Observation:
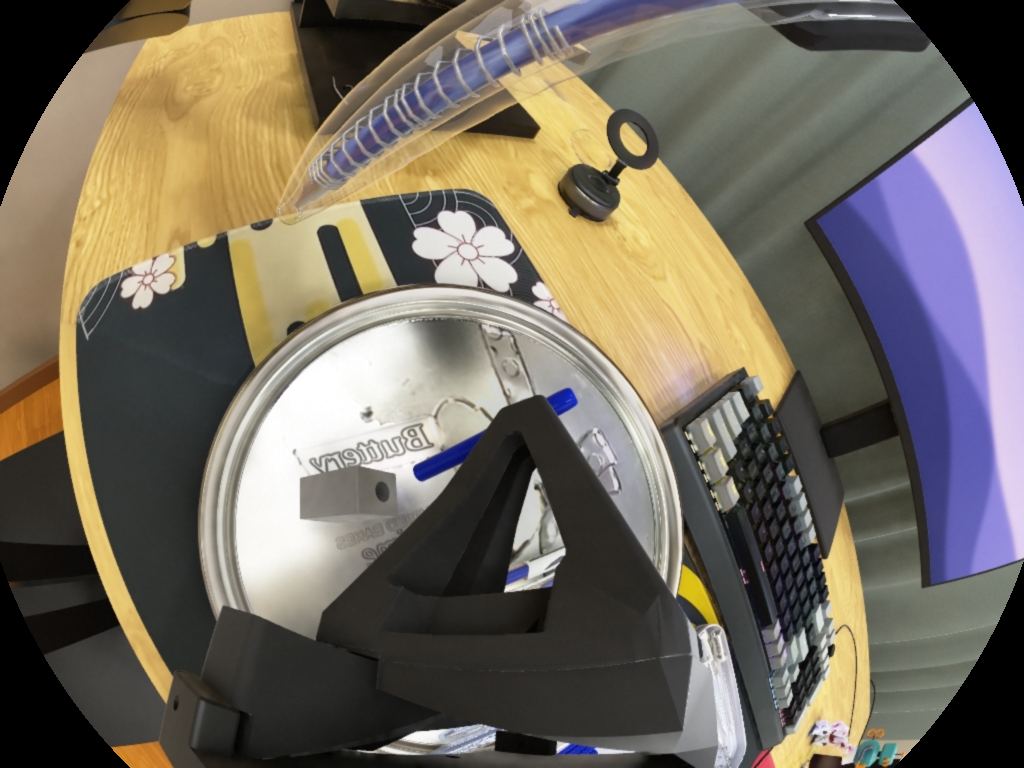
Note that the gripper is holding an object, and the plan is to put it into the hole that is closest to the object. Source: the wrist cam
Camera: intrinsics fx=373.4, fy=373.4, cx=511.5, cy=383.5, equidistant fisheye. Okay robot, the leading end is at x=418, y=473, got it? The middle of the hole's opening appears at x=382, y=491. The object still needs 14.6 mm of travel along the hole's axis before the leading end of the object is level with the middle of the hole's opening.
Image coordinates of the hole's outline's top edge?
x=380, y=481

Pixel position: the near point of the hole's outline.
x=375, y=493

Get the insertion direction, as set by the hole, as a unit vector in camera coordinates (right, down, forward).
[-0.90, 0.28, 0.32]

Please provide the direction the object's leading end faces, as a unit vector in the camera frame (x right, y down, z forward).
[-0.86, 0.46, 0.20]

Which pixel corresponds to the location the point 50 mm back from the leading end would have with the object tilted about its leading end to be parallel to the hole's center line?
x=566, y=439

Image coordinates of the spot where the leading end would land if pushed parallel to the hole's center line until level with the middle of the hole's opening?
x=386, y=480

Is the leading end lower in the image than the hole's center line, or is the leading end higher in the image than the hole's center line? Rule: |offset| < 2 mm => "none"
higher

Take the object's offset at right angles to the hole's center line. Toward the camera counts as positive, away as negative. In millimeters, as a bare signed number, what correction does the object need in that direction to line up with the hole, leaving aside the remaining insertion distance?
3

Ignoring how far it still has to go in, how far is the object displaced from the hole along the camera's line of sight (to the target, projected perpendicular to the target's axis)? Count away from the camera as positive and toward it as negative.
+3 mm

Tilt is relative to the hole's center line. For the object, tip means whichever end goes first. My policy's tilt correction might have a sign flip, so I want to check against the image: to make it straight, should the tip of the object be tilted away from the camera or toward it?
The tip should be tilted away from the camera.
